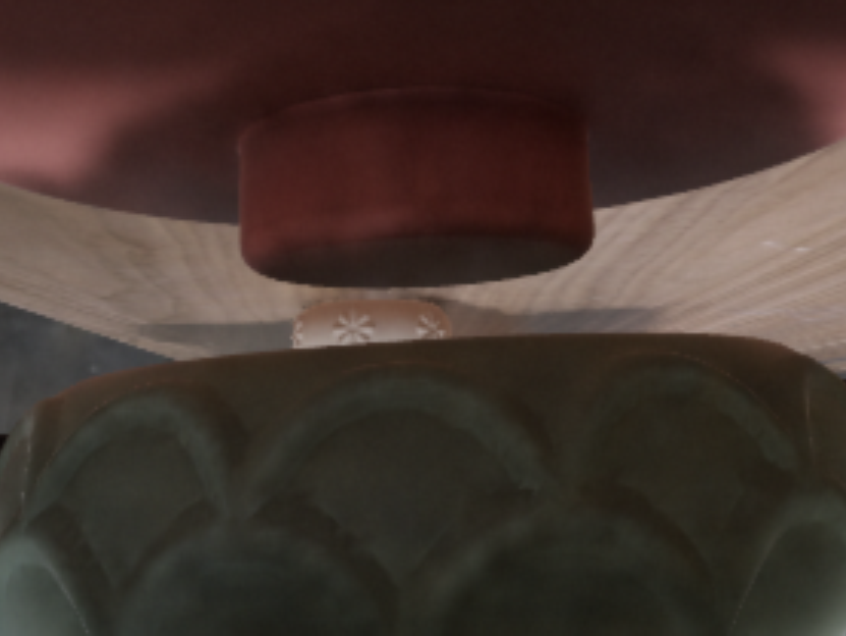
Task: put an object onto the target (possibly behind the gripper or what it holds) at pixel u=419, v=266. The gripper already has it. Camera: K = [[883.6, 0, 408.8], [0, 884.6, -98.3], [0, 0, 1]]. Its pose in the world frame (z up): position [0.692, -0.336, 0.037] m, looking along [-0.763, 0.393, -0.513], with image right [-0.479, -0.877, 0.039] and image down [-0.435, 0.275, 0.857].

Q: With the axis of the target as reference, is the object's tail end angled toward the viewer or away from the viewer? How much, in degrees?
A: 0 deg

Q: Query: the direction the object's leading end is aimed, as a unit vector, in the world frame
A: [0.00, 0.01, -1.00]

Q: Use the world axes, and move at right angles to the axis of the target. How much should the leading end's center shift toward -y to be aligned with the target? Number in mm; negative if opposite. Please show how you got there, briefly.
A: Move to the right ≈ -0.4 mm, along [-0.46, -0.89, 0.00]
Move away from the viewer ≈ -16.7 mm, along [-0.89, 0.46, 0.00]
y: -0.4 × -0.89 + -16.7 × 0.46 = -7.3 mm
Answer: 7.3

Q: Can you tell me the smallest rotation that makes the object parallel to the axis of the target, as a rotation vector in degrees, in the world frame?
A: [-1, 0, 0]

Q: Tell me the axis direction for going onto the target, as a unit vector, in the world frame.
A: [0.00, 0.00, -1.00]

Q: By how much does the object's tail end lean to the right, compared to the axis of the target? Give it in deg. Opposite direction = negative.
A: 1

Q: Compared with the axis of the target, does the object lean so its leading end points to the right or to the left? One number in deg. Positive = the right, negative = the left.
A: -1

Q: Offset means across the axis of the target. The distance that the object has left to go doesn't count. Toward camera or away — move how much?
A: 16.7 mm toward the camera.
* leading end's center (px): x=428, y=369
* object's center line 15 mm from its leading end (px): x=440, y=590
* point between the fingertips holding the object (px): x=432, y=478
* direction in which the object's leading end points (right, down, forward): [-0.05, -0.85, 0.52]
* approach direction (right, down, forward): [-0.04, -0.86, 0.51]
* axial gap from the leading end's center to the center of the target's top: 5.7 mm
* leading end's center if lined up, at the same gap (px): x=422, y=354
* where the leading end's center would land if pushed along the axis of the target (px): x=425, y=296
